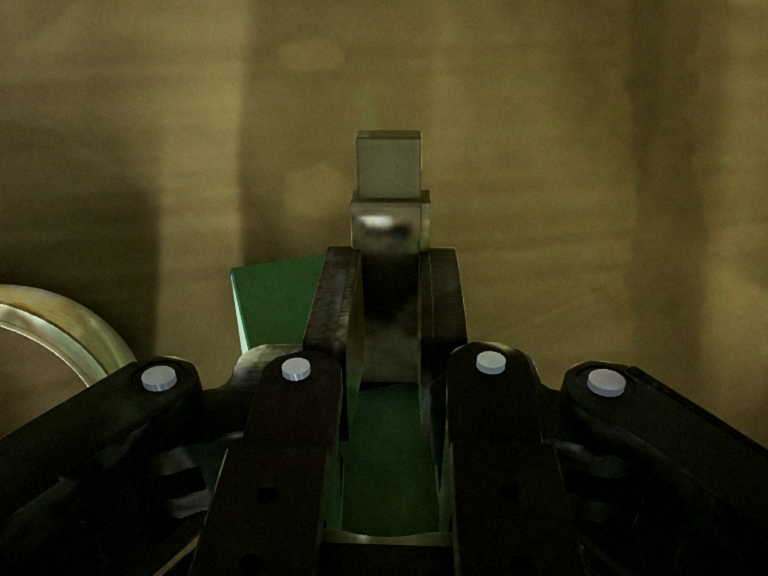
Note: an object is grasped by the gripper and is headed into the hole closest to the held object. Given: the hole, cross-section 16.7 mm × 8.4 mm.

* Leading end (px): (391, 374)
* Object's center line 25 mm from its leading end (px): (391, 279)
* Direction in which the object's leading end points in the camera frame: [0.01, 0.85, 0.52]
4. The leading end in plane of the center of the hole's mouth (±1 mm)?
Yes
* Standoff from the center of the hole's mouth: 0.5 mm
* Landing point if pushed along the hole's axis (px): (392, 376)
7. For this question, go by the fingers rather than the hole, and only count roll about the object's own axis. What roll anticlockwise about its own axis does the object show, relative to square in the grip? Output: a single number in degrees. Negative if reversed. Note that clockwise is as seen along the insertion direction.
-1
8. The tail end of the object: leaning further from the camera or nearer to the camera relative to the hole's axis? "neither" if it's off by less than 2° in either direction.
neither
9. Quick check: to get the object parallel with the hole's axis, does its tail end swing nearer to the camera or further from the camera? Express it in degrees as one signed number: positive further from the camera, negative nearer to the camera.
1
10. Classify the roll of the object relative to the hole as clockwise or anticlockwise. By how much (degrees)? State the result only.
Clockwise, 19°
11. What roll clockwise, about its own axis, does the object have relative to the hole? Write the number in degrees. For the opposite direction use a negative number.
19
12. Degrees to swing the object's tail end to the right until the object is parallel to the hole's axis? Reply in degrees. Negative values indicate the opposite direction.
0
